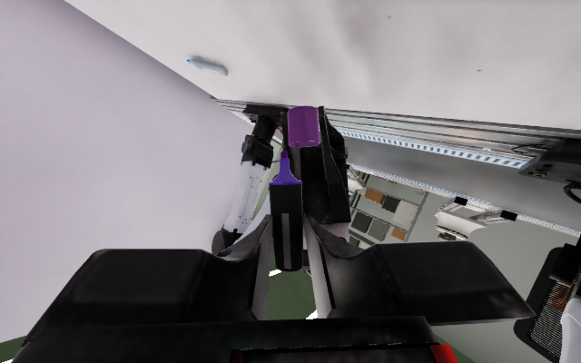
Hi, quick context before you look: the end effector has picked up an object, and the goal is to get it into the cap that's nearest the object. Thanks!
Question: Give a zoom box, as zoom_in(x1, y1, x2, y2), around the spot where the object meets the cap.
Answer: zoom_in(200, 70, 340, 210)
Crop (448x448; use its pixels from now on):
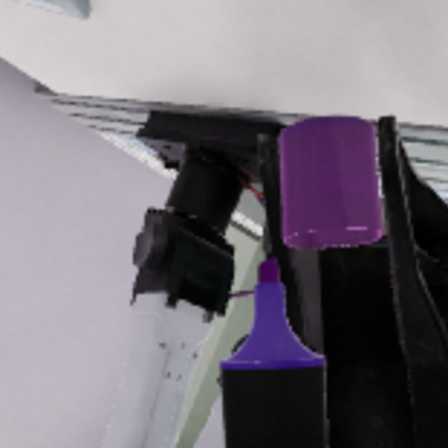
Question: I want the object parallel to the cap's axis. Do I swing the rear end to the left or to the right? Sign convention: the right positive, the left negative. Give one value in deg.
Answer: +1
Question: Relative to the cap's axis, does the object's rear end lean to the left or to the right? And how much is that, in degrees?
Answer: left, 1°
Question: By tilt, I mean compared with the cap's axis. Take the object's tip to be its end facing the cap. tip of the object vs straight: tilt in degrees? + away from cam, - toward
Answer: -10°
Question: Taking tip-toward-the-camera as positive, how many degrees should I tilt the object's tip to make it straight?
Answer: -10 degrees
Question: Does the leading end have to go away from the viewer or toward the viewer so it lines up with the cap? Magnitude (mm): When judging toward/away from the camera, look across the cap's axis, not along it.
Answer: Hard to tell from this view: probably between 2.0 mm away and 13.0 mm away. A closer look or another angle would help.
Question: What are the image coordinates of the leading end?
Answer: (268, 257)
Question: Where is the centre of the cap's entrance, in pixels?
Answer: (332, 238)
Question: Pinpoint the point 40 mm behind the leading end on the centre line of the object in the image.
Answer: (274, 412)
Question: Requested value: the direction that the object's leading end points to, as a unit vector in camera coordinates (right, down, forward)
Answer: [-0.04, -1.00, -0.08]
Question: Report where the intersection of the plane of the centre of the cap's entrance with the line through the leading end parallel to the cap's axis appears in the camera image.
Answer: (267, 233)
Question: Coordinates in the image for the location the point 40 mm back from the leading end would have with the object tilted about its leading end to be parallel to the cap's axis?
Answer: (275, 414)
